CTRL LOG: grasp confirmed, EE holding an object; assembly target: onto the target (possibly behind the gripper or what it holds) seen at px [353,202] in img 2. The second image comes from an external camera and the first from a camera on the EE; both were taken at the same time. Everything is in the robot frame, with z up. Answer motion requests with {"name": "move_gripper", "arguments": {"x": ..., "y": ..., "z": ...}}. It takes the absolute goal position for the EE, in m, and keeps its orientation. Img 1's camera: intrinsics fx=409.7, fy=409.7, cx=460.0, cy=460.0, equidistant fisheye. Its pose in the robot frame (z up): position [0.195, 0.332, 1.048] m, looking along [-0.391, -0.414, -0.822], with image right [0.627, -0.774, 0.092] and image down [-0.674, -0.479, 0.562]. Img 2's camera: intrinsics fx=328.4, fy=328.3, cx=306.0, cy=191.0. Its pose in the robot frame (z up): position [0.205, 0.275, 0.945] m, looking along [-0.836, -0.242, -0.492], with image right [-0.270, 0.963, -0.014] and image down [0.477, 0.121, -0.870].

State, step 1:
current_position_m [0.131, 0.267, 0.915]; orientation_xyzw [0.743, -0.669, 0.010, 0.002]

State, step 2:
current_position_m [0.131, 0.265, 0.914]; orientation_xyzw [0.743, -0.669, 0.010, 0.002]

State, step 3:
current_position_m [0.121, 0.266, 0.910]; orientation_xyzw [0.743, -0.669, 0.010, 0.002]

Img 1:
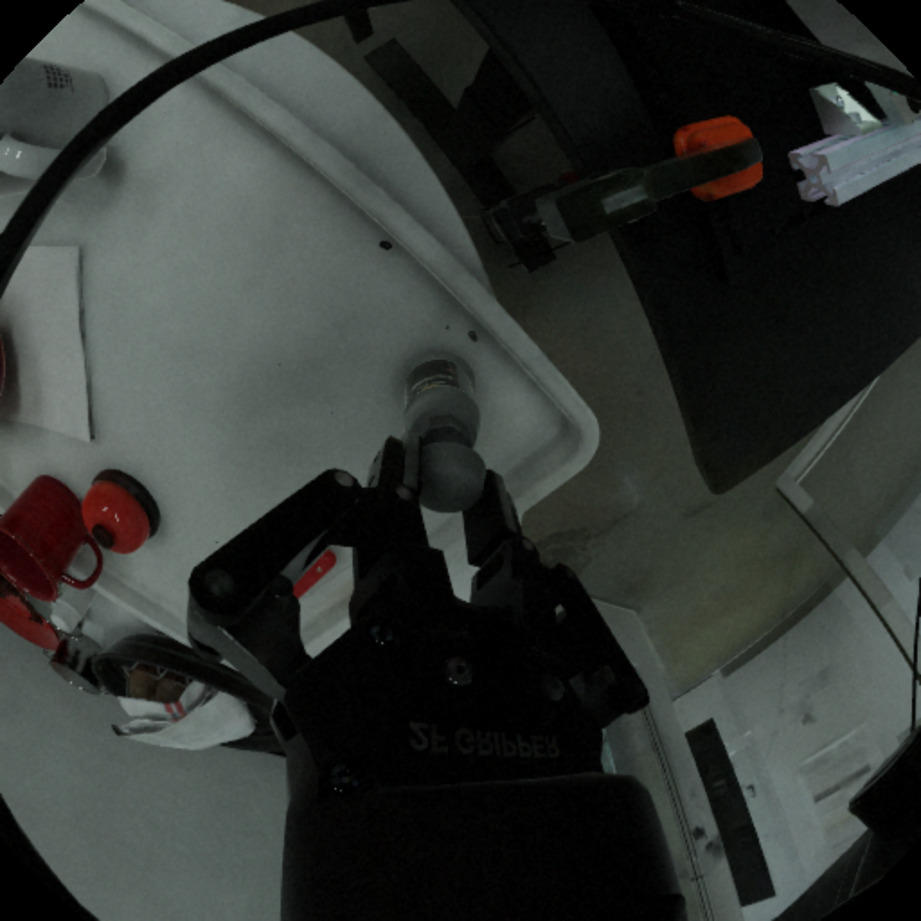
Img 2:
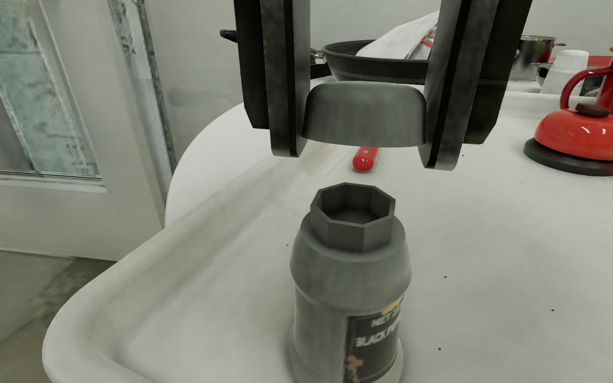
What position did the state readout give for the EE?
[0.121, 0.266, 0.910]

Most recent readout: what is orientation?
[0.743, -0.669, 0.010, 0.002]
